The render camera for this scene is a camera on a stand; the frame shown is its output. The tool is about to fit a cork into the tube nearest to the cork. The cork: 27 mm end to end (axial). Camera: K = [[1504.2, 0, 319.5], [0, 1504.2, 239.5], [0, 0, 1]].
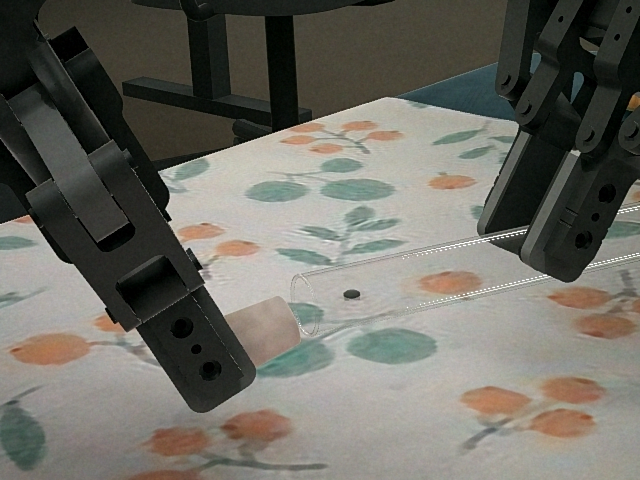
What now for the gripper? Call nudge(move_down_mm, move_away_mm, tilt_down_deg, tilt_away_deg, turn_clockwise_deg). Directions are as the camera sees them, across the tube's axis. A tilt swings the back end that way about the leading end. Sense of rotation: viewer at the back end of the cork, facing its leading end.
nudge(-3.0, 5.5, -12, -6, 0)
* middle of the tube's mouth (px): [302, 305]
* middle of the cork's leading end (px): [289, 319]
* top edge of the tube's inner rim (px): [296, 278]
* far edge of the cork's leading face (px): [282, 320]
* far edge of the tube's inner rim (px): [293, 308]
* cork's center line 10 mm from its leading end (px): [259, 333]
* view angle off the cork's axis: 76 degrees
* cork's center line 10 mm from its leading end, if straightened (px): [258, 326]
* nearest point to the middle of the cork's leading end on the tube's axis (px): [280, 310]
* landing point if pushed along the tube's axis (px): [311, 314]
